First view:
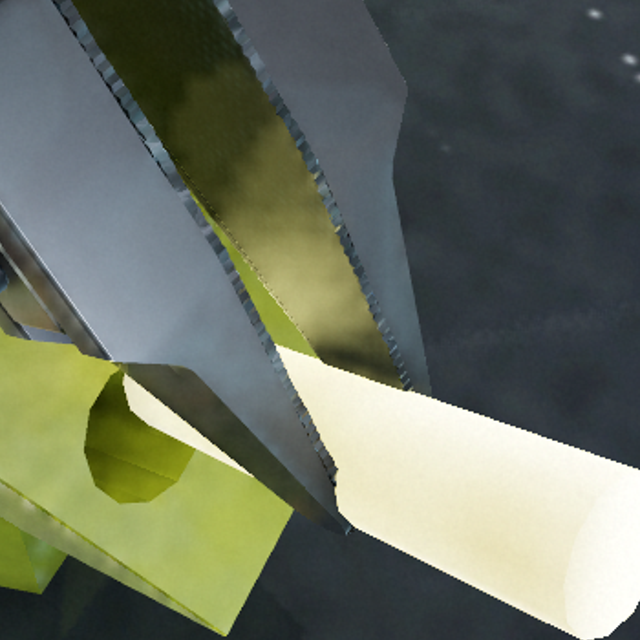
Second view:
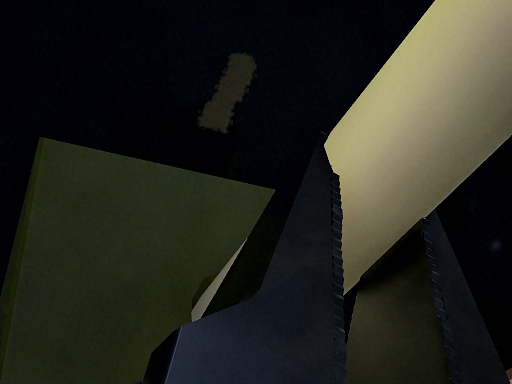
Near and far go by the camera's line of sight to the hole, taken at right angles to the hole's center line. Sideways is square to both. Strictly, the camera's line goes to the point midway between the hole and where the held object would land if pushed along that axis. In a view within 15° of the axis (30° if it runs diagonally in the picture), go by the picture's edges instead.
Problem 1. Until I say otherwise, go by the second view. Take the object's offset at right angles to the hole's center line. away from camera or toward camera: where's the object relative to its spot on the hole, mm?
toward camera, 9.5 mm

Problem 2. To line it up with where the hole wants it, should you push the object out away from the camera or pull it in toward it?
Push out

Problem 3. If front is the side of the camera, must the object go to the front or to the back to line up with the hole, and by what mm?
To the back, 9.5 mm.

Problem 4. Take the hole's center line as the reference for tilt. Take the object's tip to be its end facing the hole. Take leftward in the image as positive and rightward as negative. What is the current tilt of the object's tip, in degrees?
5°

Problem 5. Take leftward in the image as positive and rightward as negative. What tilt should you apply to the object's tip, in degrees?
-5°

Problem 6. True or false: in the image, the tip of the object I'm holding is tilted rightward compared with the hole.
False
